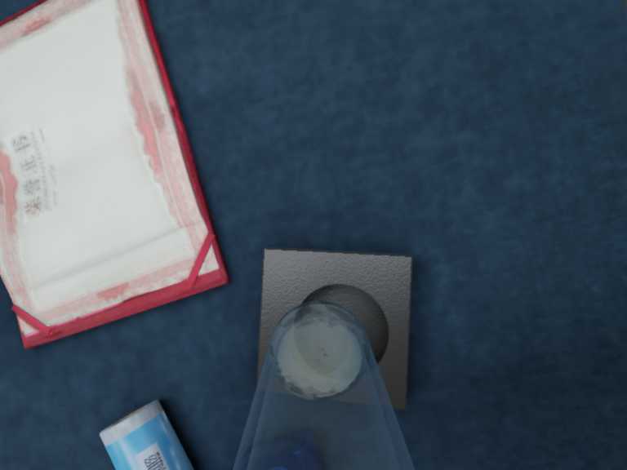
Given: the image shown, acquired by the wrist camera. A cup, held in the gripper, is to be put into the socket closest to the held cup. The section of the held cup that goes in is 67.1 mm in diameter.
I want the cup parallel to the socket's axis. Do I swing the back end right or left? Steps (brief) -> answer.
Leading end at (319, 346)
50 mm back along its center line: (320, 382)
If it were straight, that would be at (302, 370)
The difference has a component of 17.6 px right
At about 1.75 px/mm, that's 17.6 / 1.75 = 10.1 mm
Its back end leans asin(10.1 / 50) = 12° that way, so its leading end points left
So: Left
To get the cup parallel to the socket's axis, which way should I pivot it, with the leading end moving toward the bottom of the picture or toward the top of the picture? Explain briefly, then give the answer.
Leading end at (319, 346)
50 mm back along its center line: (320, 382)
If it were straight, that would be at (302, 370)
The difference has a component of 12.2 px toward the bottom of the picture
At about 1.79 px/mm, that's 12.2 / 1.79 = 6.8 mm
Its back end leans asin(6.8 / 50) = 8° that way, so its leading end points toward the top of the picture
So: Down
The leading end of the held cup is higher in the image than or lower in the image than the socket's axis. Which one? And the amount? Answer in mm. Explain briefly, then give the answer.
Leading end at (319, 346), socket at (339, 331)
Gap along the axis ≈ 17.8 mm
Pushed straight in, it lands at (323, 340)
Its miss has a component of 9.5 px toward the bottom of the picture
Scale that way ≈ 1.37 px/mm
Offset = 9.5 / 1.37 = 6.9 mm
So: Lower, 6.9 mm
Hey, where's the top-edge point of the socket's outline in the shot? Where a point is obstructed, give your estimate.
(339, 283)
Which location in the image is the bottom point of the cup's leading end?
(319, 392)
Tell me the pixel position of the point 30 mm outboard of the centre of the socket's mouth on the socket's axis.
(333, 342)
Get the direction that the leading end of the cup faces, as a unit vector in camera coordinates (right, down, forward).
[0.00, -0.12, 0.99]
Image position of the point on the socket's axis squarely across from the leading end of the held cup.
(336, 337)
